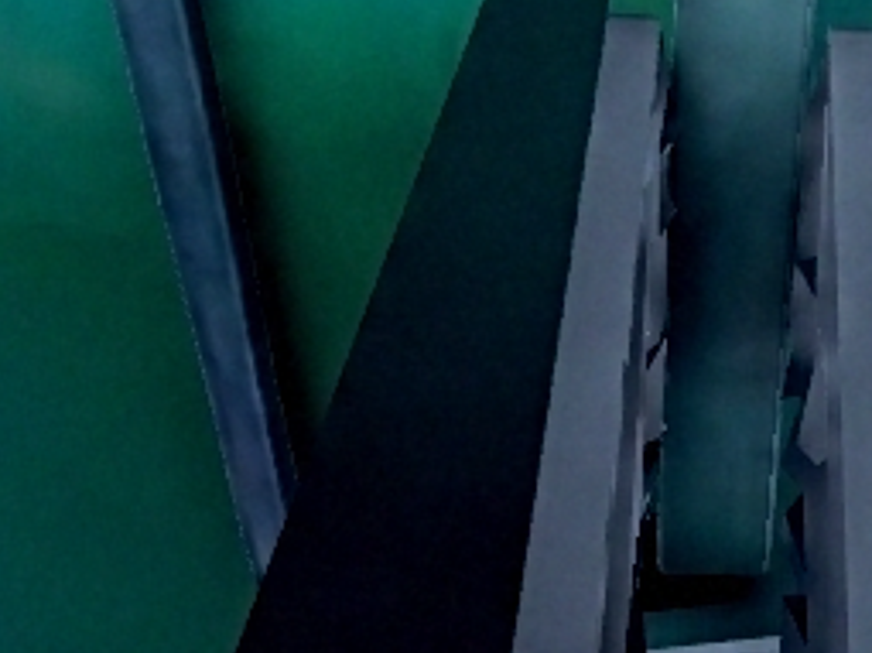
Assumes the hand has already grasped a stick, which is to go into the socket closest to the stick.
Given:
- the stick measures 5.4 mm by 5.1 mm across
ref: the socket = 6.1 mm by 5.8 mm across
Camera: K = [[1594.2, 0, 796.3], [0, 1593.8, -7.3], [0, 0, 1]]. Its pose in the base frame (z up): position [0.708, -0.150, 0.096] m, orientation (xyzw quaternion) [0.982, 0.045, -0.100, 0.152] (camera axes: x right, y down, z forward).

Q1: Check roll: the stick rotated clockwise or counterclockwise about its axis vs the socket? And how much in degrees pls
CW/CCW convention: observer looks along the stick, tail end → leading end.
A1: 2° counterclockwise
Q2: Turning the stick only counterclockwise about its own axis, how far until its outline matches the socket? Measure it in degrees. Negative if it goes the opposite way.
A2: -2
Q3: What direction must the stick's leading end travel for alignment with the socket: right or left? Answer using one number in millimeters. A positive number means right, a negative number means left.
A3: -1.9
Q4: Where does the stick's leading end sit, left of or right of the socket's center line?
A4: Right
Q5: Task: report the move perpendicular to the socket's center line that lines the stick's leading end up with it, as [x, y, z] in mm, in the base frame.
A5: [-1.8, -0.3, 0.5]
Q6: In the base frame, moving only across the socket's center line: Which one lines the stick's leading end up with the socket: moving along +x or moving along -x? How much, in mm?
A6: 1.8 mm -x
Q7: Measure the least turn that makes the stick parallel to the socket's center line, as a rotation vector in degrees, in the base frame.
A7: [-12, -2, 13]
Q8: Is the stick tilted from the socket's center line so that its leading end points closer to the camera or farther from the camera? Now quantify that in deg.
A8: 16° farther
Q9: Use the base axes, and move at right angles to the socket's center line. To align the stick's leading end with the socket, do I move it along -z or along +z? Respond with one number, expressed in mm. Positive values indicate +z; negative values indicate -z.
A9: 0.5
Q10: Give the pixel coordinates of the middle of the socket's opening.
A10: (676, 557)
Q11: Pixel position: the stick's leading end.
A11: (713, 532)
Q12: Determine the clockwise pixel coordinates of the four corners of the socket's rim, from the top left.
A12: (621, 525), (739, 513), (735, 592), (609, 605)
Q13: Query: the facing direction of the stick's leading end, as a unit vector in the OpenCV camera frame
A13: [-0.06, 0.86, 0.50]
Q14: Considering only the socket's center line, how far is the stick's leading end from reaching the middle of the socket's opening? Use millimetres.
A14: 1.1 mm
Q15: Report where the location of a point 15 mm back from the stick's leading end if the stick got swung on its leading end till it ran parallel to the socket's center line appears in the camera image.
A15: (668, 238)
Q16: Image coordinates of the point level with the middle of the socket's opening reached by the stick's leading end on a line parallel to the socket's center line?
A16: (716, 552)
